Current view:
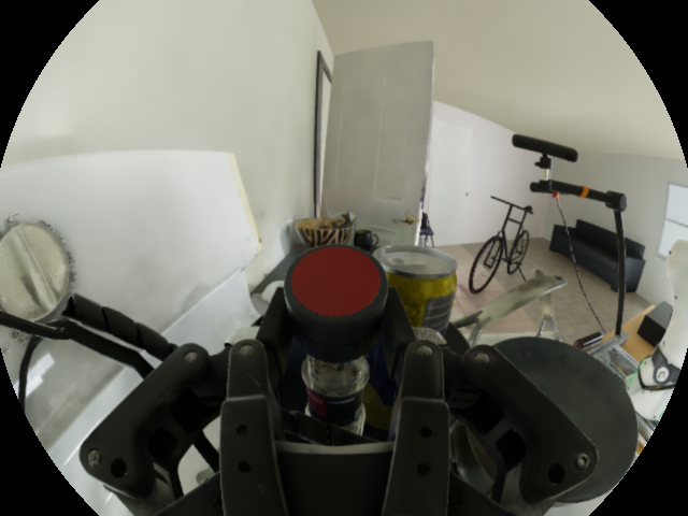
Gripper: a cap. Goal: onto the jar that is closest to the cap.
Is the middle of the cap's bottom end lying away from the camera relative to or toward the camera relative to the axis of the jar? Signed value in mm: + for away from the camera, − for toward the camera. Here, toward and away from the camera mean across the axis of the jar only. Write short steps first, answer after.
Bottom at (336, 321), jar at (335, 353)
Gap along the axis ≈ 26.4 mm
Pushed straight on, it lands at (336, 360)
Its miss has a component of 7.0 px toward the camera
Scale that way ≈ 1.2 px/mm
Offset = 7.0 / 1.2 = 5.8 mm
Final answer: -5.8
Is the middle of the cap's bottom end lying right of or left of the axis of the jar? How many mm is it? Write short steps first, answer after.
Bottom at (336, 321), jar at (335, 353)
Gap along the axis ≈ 26.4 mm
Pushed straight on, it lands at (336, 360)
Its miss has a component of 0.1 px right
Scale that way ≈ 1.8 px/mm
Offset = 0.1 / 1.8 = 0.1 mm
Final answer: 0.1 mm right
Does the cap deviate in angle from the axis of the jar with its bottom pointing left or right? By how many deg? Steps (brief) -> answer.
Bottom at (336, 321)
30 mm back along its center line: (335, 283)
If it were straight, that would be at (337, 264)
The difference has a component of 0.9 px left
At about 2.42 px/mm, that's 0.9 / 2.42 = 0.4 mm
Its back end leans asin(0.4 / 30) = 1° that way, so its bottom points right
Final answer: 1° right
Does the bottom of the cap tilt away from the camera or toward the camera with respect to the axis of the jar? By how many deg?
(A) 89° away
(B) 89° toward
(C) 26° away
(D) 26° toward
C
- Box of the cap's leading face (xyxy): [291, 286, 381, 363]
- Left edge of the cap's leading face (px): (291, 320)
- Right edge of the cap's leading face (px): (381, 321)
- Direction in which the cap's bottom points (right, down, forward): [-0.02, 0.70, 0.72]
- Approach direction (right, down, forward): [-0.02, 0.94, 0.34]
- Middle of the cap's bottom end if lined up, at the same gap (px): (336, 315)
